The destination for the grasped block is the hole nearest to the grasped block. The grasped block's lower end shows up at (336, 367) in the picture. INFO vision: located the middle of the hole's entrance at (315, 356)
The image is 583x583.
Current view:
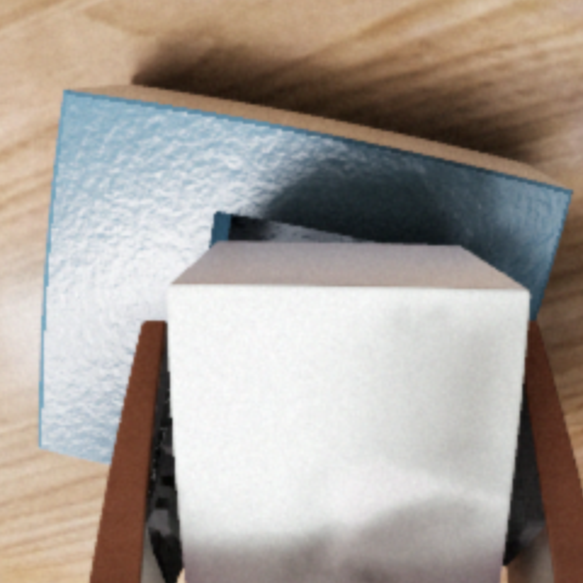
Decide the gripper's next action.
Tilt the grasped block's tail end 2.3 degrees to the left and 6.8 degrees away from the viewer, pivoting on its leading end. Twist it 10.1 degrees clockwise, as seen from its tail end. Move the grasped block 4.8 mm to the left and 1.4 mm away from the viewer. Then push it straight in.
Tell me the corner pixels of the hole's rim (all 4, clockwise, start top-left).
(214, 210), (465, 261), (405, 483), (183, 441)
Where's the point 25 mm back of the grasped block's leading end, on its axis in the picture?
(340, 406)
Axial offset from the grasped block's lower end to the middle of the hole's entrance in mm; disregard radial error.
8.0 mm
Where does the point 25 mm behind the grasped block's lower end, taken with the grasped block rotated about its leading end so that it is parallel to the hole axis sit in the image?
(333, 420)
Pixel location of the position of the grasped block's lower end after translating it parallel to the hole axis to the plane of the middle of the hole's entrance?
(337, 353)
